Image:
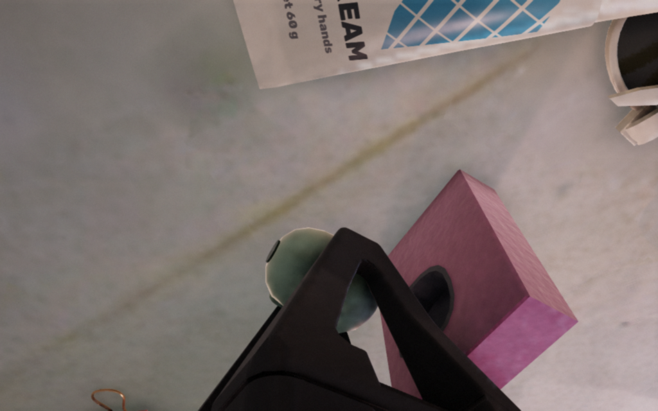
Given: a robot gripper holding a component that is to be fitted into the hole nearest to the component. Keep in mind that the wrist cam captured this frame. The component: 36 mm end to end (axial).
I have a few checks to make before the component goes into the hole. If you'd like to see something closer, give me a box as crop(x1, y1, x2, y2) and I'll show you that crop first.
crop(170, 81, 500, 411)
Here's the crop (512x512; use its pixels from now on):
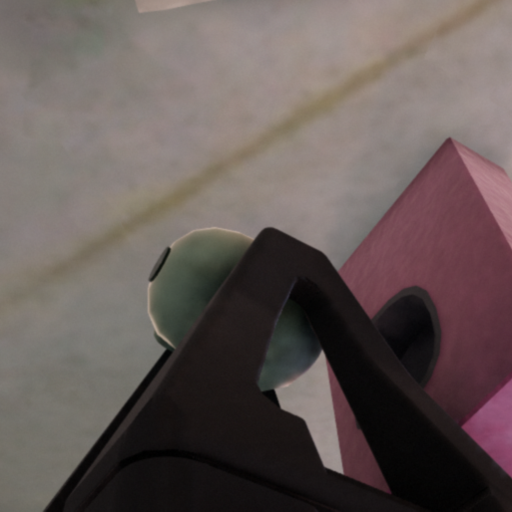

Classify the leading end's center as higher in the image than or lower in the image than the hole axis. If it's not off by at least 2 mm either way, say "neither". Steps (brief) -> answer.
Leading end at (314, 351), hole at (390, 357)
Gap along the axis ≈ 20.0 mm
Pushed straight in, it lands at (394, 388)
Its miss has a component of 26.8 px down in the image
Scale that way ≈ 4.77 px/mm
Offset = 26.8 / 4.77 = 5.6 mm
Final answer: lower

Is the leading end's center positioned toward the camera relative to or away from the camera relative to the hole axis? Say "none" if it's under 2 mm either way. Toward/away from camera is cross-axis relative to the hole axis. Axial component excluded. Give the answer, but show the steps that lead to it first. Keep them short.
Leading end at (314, 351), hole at (390, 357)
Gap along the axis ≈ 20.0 mm
Pushed straight in, it lands at (394, 388)
Its miss has a component of 16.0 px toward the camera
Scale that way ≈ 2.55 px/mm
Offset = 16.0 / 2.55 = 6.3 mm
Final answer: toward

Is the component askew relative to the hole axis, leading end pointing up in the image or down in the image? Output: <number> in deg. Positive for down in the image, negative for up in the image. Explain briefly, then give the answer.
Leading end at (314, 351)
30 mm back along its center line: (185, 278)
If it were straight, that would be at (183, 291)
The difference has a component of 12.0 px up in the image
At about 5.28 px/mm, that's 12.0 / 5.28 = 2.3 mm
Its back end leans asin(2.3 / 30) = 4° that way, so its leading end points down in the image
Final answer: 4

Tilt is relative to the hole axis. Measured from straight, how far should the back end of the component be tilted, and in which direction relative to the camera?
6°, toward the camera
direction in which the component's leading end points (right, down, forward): [0.85, 0.51, 0.16]
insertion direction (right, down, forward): [0.85, 0.44, 0.28]
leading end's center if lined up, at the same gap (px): (313, 320)
